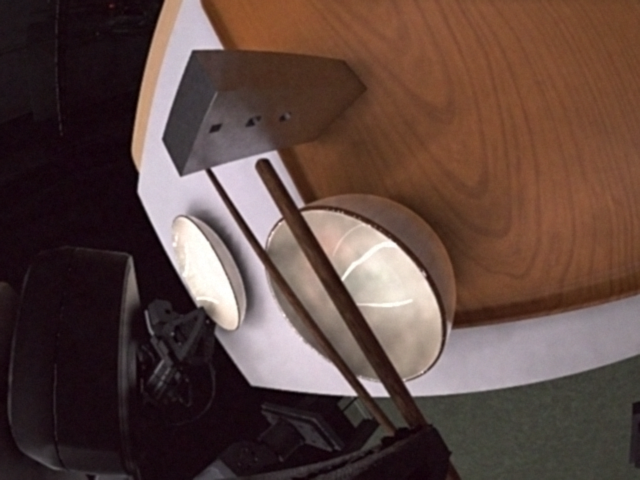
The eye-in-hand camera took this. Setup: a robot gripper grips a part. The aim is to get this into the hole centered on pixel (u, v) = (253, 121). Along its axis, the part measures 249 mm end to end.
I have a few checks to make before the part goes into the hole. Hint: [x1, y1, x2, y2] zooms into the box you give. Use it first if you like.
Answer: [170, 70, 320, 220]
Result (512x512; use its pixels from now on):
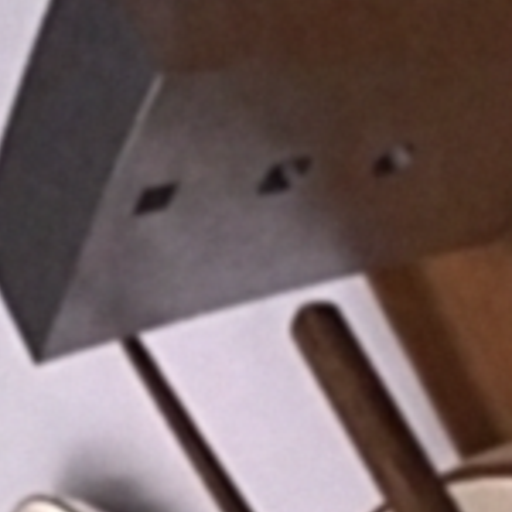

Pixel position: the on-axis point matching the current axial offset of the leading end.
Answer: (363, 299)

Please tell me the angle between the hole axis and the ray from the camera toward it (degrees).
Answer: 63°

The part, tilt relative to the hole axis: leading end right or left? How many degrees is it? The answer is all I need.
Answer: Right, 1°

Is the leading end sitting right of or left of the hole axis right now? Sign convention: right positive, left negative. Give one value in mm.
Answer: -7

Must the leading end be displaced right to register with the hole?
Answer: Yes

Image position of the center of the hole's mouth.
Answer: (284, 176)

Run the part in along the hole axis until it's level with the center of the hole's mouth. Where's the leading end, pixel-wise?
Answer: (231, 187)

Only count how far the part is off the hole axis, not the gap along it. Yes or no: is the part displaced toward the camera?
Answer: Yes

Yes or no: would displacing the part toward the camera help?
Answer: No

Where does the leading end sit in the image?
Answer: (311, 315)

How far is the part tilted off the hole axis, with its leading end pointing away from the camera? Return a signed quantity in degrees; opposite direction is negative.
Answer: +16

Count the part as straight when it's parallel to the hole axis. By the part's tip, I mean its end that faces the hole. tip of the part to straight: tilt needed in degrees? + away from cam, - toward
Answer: -16°
